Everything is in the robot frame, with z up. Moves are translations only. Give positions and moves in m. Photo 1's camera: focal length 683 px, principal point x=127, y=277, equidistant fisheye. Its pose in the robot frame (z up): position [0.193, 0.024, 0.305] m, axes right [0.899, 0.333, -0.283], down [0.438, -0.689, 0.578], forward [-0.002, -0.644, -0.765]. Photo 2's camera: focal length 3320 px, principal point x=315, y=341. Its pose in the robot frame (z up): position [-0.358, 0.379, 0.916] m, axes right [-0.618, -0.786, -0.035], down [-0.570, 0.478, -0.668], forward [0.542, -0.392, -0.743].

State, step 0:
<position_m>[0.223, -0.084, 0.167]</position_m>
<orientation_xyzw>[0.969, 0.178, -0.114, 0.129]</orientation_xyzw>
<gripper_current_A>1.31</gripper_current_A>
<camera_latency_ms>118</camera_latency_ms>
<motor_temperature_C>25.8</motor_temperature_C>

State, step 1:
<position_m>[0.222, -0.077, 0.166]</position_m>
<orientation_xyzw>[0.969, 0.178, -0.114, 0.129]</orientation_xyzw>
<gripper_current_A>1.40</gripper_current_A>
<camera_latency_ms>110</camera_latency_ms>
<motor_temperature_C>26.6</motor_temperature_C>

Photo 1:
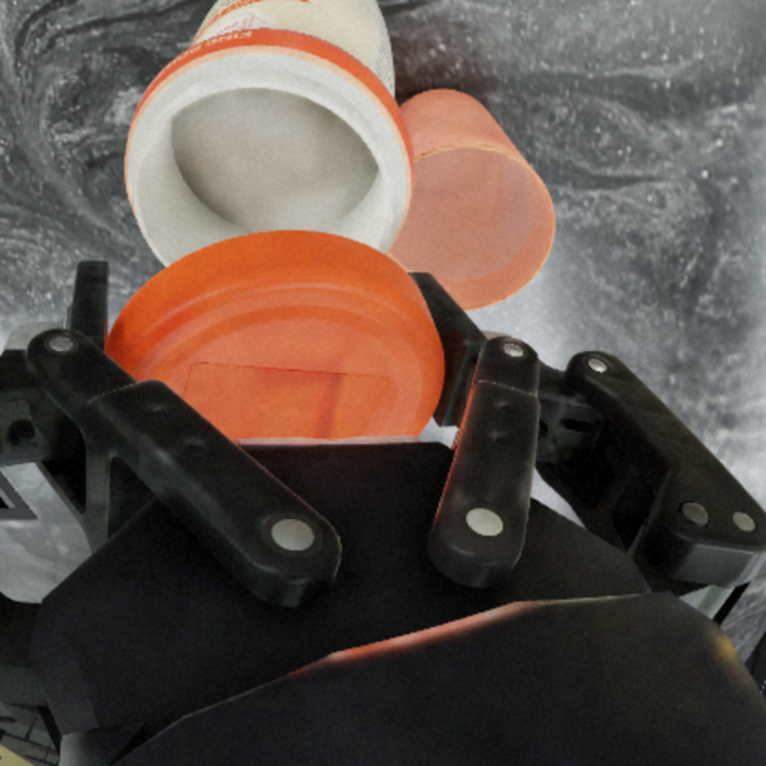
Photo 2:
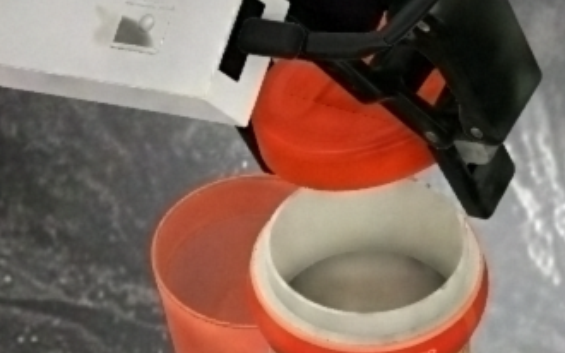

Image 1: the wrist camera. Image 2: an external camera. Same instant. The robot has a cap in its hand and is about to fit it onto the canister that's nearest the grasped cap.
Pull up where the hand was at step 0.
[0.223, -0.084, 0.167]
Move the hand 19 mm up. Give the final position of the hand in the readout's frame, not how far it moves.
[0.222, -0.077, 0.185]
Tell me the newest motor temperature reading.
26.6 C
